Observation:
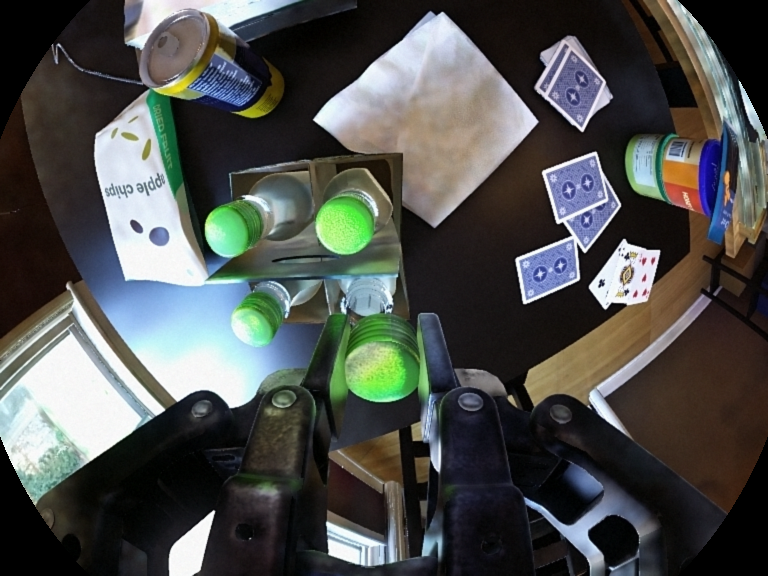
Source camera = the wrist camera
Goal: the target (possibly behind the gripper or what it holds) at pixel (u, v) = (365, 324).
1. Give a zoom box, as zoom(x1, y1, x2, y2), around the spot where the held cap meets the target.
zoom(290, 210, 490, 410)
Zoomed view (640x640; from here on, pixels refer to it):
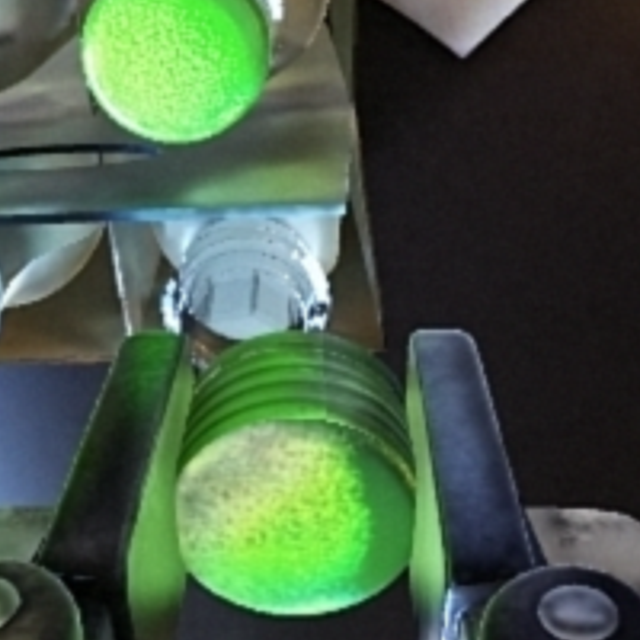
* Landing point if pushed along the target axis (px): [292, 290]
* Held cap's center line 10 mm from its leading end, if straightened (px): [297, 485]
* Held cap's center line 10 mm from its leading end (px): [296, 482]
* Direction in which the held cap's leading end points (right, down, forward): [0.00, -0.38, 0.93]
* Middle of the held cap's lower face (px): [295, 429]
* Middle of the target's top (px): [241, 367]
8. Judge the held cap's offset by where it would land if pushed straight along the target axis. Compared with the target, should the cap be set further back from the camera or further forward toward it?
Further back
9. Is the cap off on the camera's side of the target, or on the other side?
the camera's side
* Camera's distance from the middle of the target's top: 13.9 cm
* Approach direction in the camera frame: [-0.02, -0.41, 0.91]
